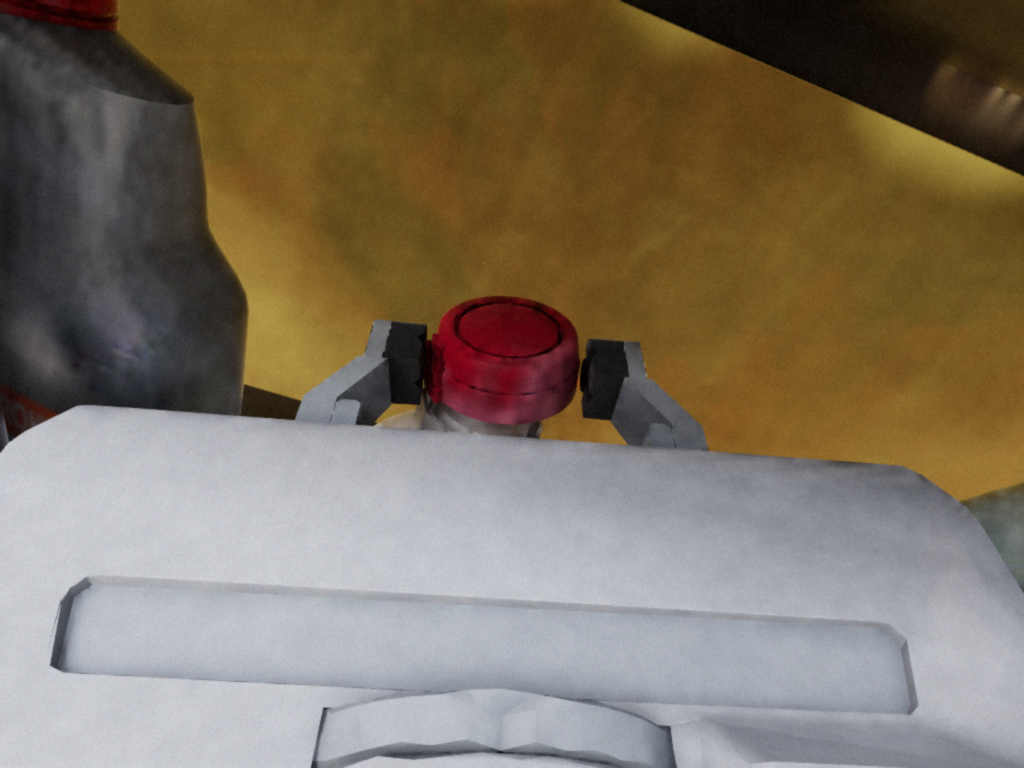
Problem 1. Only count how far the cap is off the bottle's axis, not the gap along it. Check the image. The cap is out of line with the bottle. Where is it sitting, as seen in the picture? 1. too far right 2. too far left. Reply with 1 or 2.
1
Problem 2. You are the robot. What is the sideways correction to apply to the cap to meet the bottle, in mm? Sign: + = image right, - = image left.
-1.4 mm
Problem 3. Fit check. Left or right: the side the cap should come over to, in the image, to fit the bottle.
Left
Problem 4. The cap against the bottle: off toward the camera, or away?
toward the camera
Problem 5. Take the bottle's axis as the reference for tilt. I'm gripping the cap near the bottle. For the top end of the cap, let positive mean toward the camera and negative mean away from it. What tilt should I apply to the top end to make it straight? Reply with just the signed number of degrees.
-7
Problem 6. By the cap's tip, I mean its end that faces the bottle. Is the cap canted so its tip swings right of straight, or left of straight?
Right
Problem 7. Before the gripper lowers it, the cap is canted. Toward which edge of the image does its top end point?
Left
